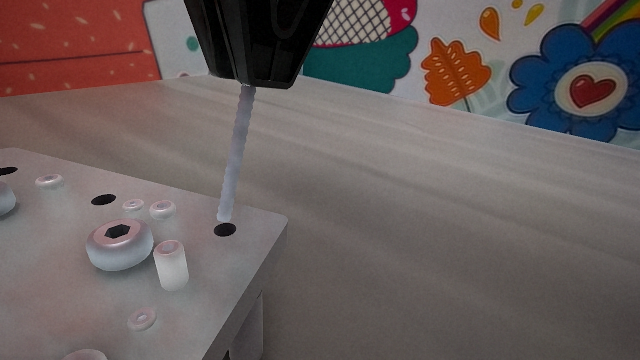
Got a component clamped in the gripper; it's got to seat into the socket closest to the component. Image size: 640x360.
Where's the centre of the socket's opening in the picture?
(225, 229)
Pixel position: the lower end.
(223, 219)
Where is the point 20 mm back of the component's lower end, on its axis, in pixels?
(239, 138)
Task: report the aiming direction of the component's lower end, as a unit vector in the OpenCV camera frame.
[-0.23, 0.96, 0.15]
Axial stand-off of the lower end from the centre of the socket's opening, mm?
8.3 mm
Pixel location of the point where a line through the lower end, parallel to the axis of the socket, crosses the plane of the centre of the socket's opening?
(225, 245)
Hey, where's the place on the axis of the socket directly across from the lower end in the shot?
(222, 204)
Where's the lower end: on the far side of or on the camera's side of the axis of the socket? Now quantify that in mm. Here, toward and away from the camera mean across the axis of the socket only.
6.5 mm to the camera's side
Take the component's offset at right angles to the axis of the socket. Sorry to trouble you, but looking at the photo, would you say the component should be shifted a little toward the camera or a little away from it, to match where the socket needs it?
away
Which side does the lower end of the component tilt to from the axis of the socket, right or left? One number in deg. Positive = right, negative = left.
-15
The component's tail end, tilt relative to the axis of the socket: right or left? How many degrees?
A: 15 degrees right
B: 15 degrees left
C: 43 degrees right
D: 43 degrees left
A
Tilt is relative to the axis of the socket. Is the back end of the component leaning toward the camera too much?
No
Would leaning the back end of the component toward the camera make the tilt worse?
No
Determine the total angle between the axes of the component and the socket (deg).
22
